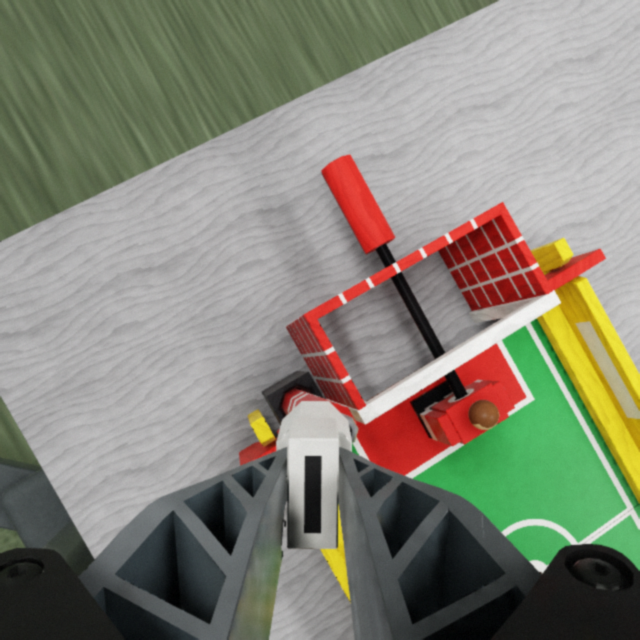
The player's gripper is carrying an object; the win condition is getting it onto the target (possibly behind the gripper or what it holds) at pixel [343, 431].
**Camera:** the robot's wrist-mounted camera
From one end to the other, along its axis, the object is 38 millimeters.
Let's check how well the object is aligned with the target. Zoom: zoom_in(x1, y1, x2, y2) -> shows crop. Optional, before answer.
zoom_in(230, 340, 380, 490)
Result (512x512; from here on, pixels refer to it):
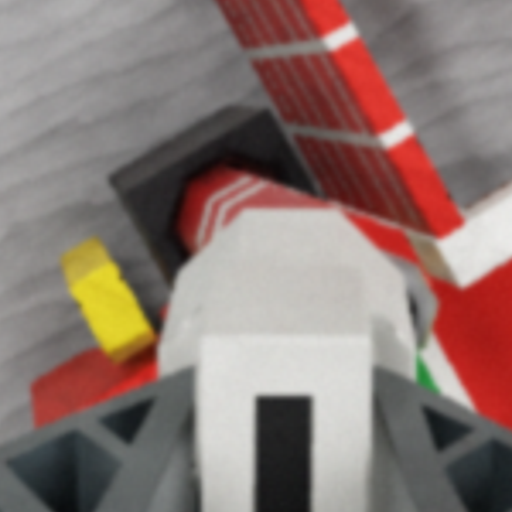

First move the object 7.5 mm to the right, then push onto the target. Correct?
Not yet. Swing the object's back end 9.1° to the right and 9.2° toward the top of the picture, pivoting on its leading end. Then make that move, and push it straight on.
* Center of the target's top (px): (388, 313)
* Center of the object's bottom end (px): (290, 318)
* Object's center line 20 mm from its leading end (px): (286, 411)
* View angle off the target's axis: 13.4°
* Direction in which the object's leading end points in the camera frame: [0.00, -0.08, 1.00]
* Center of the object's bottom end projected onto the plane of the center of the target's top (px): (286, 315)
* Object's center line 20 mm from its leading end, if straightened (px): (339, 358)
